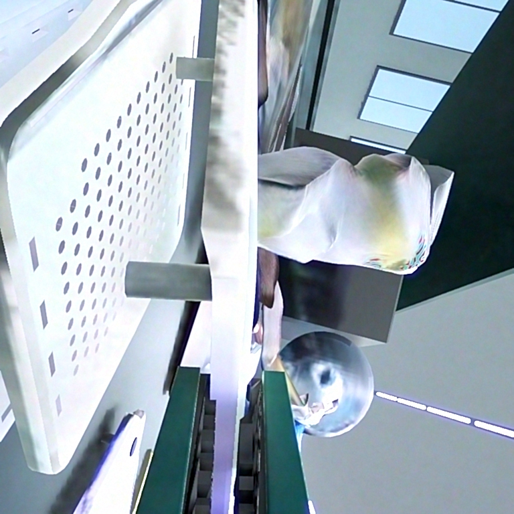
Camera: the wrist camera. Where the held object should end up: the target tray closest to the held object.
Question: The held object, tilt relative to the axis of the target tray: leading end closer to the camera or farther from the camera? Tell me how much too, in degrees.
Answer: Closer, 6°
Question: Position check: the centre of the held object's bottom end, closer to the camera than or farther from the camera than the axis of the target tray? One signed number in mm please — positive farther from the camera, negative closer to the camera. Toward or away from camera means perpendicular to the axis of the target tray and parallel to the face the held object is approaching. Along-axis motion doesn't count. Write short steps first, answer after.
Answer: Leading end at [165, 274], target tray at [134, 207]
Gap along the axis ≈ 15.7 mm
Pushed straight on, it lands at [110, 260]
Its miss has a component of 9.1 px closer to the camera
Scale that way ≈ 1.04 px/mm
Offset = 9.1 / 1.04 = 8.8 mm
So: -8.8
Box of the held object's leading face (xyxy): [122, 51, 183, 507]
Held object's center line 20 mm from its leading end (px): [238, 278]
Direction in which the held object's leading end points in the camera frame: [-1.00, -0.05, -0.05]
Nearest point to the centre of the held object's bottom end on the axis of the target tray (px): [186, 220]
